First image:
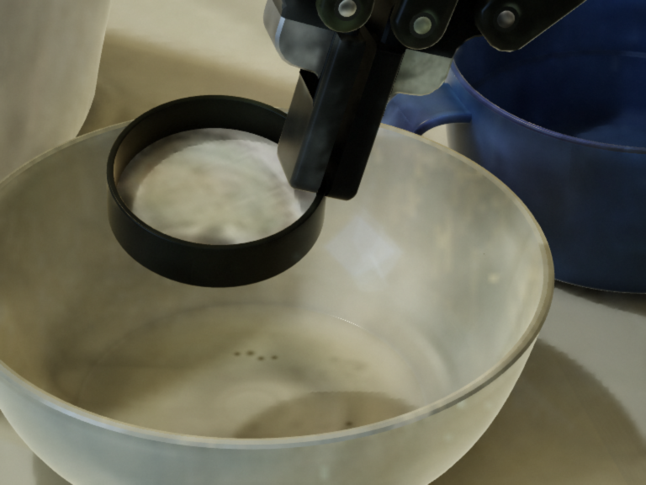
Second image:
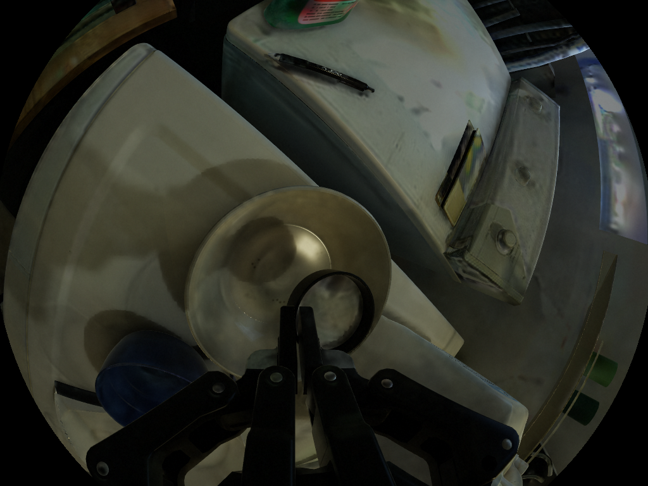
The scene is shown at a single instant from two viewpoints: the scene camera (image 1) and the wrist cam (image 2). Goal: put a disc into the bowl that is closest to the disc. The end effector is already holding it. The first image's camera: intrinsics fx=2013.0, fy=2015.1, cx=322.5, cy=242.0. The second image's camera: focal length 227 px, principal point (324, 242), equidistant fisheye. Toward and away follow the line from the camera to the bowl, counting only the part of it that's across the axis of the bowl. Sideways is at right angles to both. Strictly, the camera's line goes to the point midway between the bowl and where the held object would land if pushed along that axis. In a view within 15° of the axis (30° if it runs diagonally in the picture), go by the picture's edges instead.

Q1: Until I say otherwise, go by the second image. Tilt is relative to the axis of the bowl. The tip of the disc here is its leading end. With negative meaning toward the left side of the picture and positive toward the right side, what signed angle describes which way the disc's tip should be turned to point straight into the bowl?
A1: +8°

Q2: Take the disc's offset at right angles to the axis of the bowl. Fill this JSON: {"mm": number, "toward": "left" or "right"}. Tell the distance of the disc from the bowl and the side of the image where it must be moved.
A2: {"mm": 7.7, "toward": "left"}

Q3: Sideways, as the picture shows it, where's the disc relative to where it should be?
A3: Too far right

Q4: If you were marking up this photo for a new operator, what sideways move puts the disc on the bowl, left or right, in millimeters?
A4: Left, 7.7 mm

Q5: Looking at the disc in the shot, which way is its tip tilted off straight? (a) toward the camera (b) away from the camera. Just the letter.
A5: b
